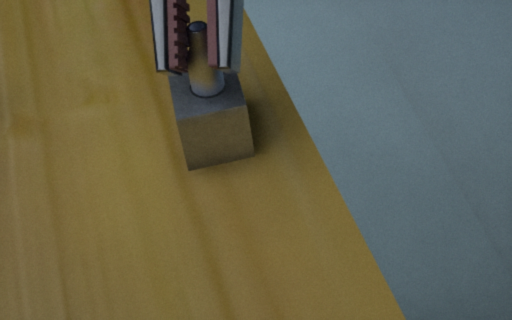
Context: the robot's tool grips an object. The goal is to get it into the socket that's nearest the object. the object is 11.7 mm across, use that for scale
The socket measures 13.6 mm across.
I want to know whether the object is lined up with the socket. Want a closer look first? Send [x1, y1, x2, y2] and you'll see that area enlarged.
[160, 10, 270, 120]
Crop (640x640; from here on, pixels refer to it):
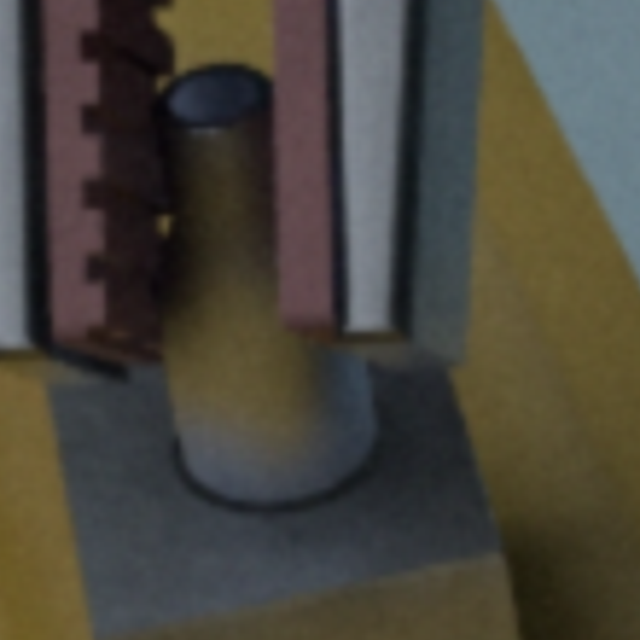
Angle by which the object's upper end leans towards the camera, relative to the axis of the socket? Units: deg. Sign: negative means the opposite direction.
-2
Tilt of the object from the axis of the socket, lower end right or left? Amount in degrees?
0°
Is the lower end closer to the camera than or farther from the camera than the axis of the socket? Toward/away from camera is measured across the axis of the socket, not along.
Closer
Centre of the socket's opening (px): x=283, y=440
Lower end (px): x=280, y=444
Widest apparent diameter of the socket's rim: 225 px
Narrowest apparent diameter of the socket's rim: 141 px
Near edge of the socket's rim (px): x=297, y=511
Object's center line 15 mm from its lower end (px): x=241, y=241
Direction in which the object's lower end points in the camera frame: [0.11, 0.73, 0.68]
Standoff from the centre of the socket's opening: 1 mm
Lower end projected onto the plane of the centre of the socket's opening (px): x=283, y=458
